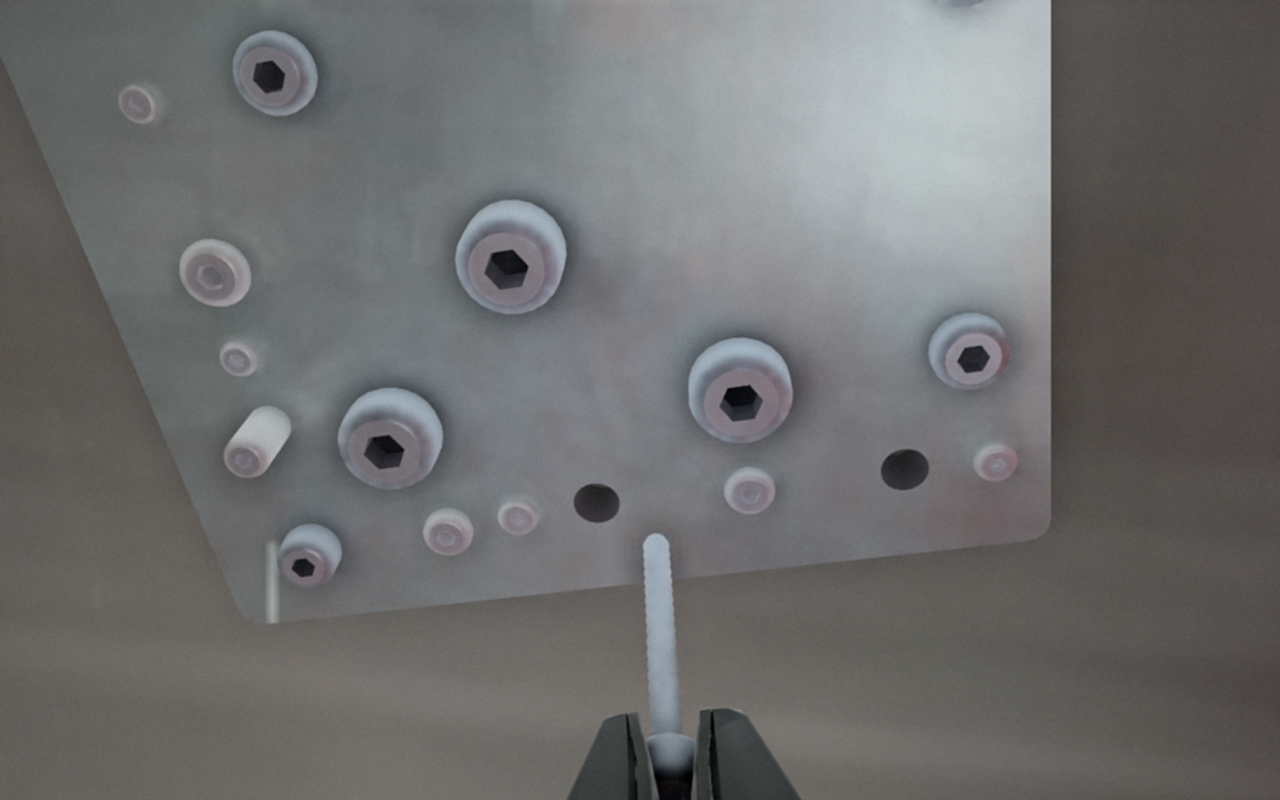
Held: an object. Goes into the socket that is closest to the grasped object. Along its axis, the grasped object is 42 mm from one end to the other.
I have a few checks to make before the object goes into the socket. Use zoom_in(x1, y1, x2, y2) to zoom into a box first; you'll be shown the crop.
zoom_in(500, 400, 780, 680)
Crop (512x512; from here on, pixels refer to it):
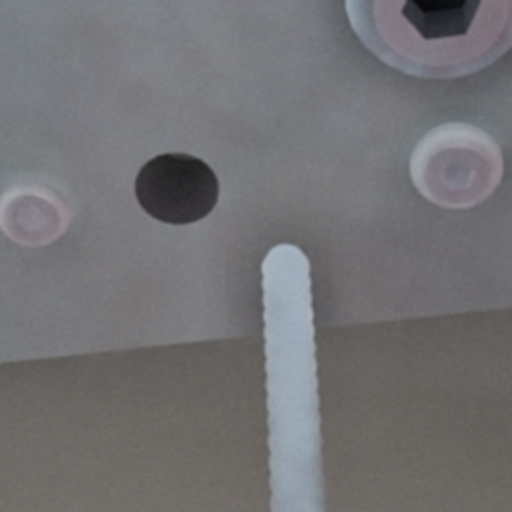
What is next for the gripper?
Swing the object's tail end 3 deg left, pivoting on its leading end. Shift the object 8.1 mm left. Then guide it straight in.
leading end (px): [285, 260]
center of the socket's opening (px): [176, 188]
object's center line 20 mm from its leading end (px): [295, 447]
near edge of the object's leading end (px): [287, 240]
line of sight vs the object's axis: 34 deg
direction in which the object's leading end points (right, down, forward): [-0.02, -0.44, 0.90]
